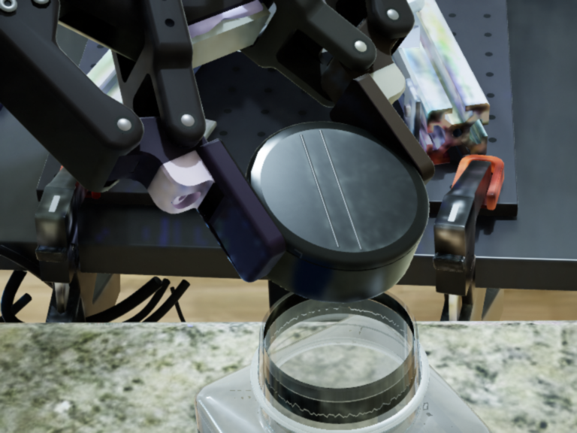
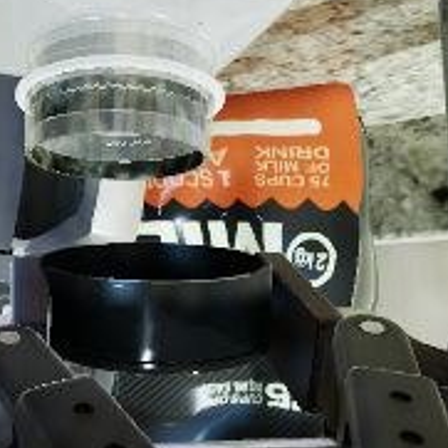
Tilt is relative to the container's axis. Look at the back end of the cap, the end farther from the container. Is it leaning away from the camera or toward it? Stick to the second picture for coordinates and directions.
Away
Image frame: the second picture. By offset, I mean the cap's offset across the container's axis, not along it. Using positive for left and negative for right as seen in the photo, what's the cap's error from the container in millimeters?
-10 mm
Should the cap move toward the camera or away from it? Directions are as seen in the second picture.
away
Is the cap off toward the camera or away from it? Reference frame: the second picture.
toward
